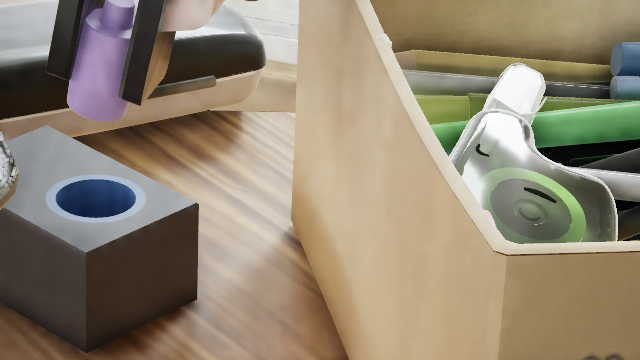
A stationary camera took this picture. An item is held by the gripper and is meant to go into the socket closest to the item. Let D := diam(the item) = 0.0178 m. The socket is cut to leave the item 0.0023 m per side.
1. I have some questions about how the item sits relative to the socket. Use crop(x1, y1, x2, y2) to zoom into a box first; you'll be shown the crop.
crop(0, 0, 340, 340)
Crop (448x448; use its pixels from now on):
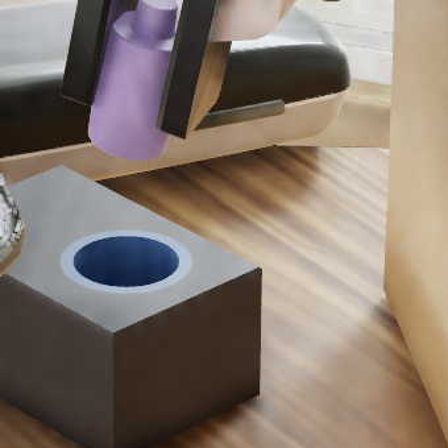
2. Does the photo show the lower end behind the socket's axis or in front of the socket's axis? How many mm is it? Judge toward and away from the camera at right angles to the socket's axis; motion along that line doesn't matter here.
3 mm behind
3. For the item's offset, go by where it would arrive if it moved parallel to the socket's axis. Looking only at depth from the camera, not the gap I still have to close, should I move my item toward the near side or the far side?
Toward the near side.
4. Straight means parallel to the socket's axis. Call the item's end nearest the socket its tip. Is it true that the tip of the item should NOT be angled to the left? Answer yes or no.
yes
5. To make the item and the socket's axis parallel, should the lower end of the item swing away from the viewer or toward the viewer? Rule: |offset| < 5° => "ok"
ok
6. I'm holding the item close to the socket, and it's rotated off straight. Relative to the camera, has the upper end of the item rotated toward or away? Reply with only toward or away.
toward
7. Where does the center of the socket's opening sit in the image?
x=126, y=261
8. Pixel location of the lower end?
x=127, y=140
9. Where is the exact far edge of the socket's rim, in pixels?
x=126, y=235
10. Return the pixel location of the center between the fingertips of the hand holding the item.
x=139, y=98
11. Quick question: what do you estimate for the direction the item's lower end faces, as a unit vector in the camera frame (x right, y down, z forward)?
[-0.24, 0.84, 0.49]
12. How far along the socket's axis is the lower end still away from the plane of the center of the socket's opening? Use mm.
27 mm
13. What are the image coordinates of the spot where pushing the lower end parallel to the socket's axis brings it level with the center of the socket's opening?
x=127, y=253
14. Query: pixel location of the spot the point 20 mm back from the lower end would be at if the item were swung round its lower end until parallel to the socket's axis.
x=126, y=52
